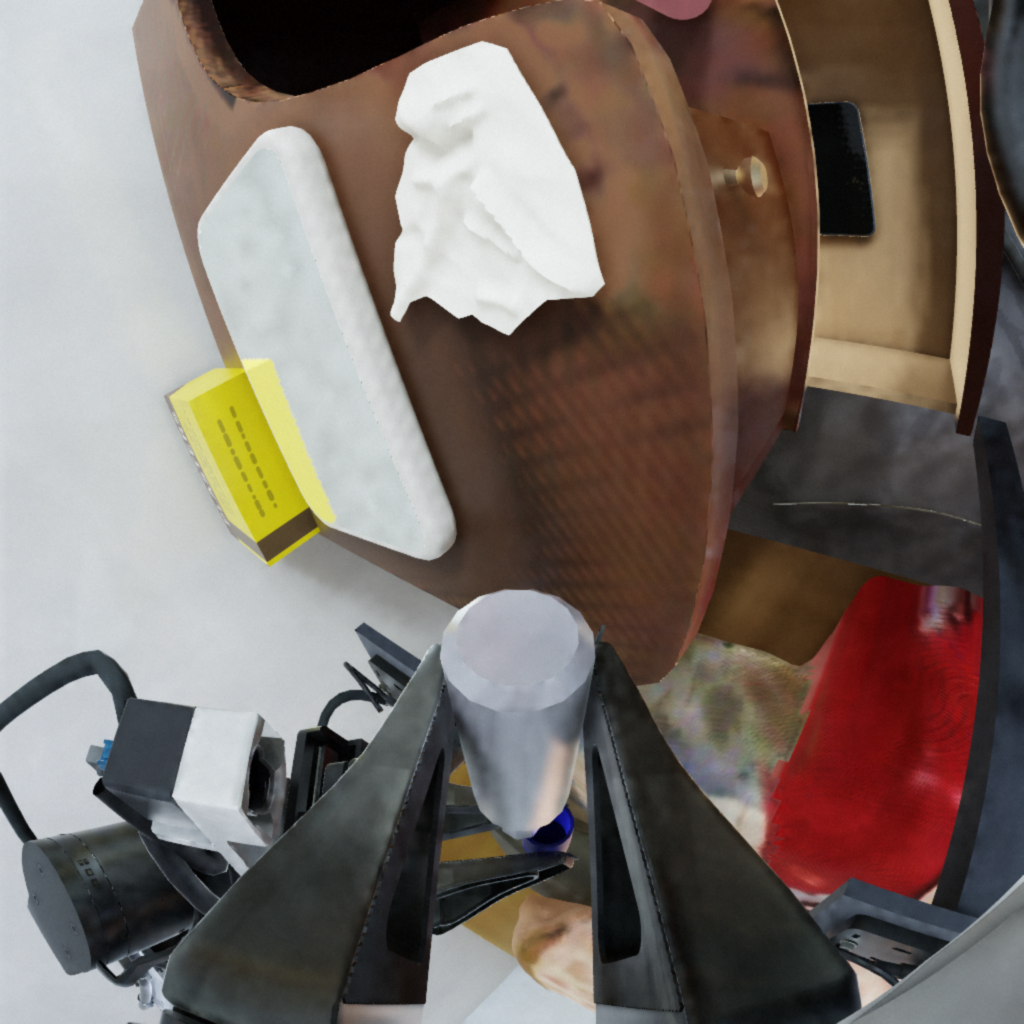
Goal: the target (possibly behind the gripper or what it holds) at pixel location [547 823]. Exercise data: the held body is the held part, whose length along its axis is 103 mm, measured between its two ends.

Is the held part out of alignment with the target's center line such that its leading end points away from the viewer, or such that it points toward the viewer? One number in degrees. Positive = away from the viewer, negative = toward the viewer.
0
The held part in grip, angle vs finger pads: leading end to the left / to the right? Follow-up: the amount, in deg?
Right, 1°
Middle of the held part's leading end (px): (520, 820)
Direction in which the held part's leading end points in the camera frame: [0.02, 0.77, 0.63]
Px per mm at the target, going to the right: 3.0
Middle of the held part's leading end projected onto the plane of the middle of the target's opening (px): (521, 825)
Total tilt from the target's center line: 0°
